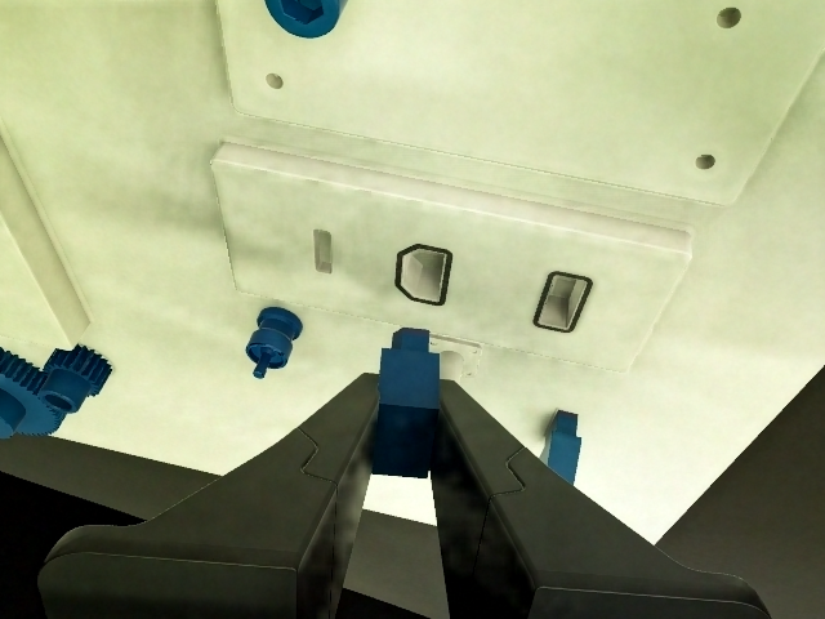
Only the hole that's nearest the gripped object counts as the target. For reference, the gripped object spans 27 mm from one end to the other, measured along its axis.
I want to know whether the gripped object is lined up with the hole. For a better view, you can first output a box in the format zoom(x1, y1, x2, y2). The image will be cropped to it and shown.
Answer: zoom(230, 130, 620, 520)
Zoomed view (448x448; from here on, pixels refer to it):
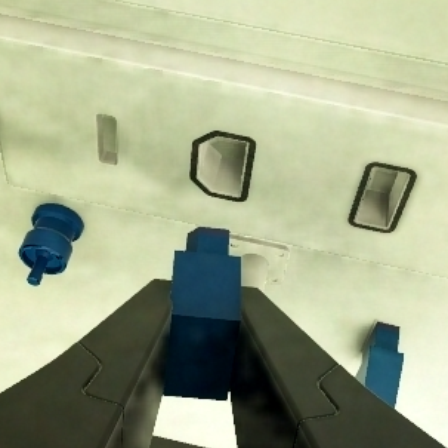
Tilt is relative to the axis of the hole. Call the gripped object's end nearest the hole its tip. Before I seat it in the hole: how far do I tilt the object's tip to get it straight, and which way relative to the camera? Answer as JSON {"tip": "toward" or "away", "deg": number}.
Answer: {"tip": "toward", "deg": 15}
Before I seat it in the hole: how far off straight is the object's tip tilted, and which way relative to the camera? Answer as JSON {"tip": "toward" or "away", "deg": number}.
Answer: {"tip": "away", "deg": 15}
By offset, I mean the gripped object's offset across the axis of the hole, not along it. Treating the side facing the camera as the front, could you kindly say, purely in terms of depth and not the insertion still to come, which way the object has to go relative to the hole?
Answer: Toward the back
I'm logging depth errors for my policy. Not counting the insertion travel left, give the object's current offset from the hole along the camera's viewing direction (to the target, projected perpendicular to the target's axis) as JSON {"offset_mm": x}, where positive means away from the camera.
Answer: {"offset_mm": -6.5}
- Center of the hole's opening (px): (221, 166)
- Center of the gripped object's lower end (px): (204, 259)
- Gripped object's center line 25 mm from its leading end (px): (199, 353)
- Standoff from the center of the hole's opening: 30.6 mm
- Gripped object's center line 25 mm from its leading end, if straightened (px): (175, 370)
